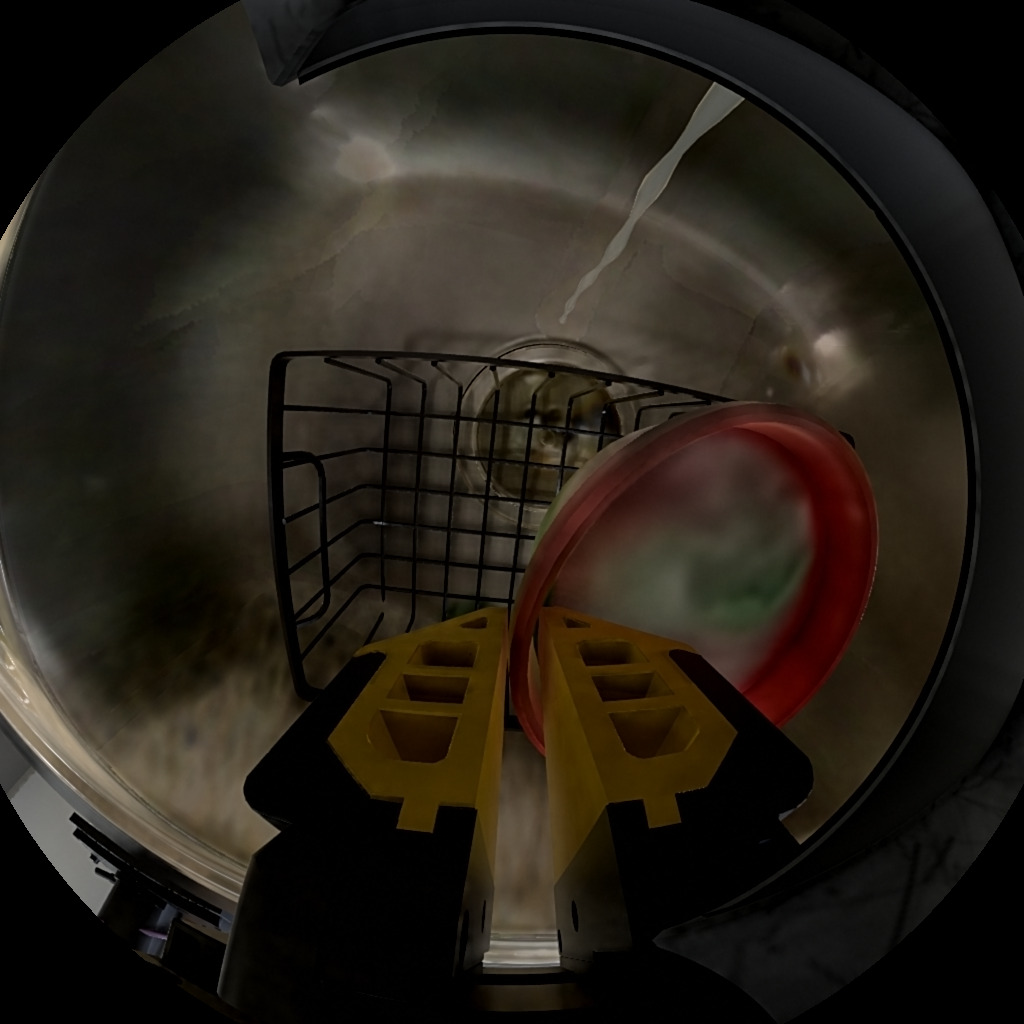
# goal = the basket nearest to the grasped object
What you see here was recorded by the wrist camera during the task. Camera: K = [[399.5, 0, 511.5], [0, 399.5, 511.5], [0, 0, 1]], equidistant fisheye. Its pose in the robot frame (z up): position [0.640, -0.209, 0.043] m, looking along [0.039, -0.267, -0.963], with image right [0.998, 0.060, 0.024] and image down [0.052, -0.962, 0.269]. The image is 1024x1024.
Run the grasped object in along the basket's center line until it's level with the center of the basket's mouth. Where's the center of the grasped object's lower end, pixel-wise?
[640, 537]

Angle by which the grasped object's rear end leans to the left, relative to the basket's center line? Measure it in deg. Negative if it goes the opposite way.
-3

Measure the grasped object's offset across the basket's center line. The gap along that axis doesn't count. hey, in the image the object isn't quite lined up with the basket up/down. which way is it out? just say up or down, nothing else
up

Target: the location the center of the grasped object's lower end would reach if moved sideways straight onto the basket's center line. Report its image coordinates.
[595, 622]

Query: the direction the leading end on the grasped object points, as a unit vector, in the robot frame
[-0.05, 0.03, -1.00]

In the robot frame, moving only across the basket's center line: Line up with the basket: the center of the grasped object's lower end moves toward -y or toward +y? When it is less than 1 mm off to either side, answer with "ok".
-y

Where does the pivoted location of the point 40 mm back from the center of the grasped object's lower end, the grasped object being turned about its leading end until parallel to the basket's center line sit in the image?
[731, 634]

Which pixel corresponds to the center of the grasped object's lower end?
[674, 571]

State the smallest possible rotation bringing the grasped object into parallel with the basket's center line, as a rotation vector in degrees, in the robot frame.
[-1, -3, 0]

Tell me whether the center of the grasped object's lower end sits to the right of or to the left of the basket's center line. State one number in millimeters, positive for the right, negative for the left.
26.1

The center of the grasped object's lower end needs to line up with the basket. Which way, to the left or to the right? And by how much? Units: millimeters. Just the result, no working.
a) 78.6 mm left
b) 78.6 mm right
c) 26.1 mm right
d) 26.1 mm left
d

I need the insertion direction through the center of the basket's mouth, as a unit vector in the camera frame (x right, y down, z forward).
[-0.02, -0.27, 0.96]

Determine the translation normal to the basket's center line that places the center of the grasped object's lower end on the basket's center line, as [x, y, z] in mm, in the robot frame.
[-25.0, -19.3, 0.0]

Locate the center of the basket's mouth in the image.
[577, 578]

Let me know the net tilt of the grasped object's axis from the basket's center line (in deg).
3 degrees
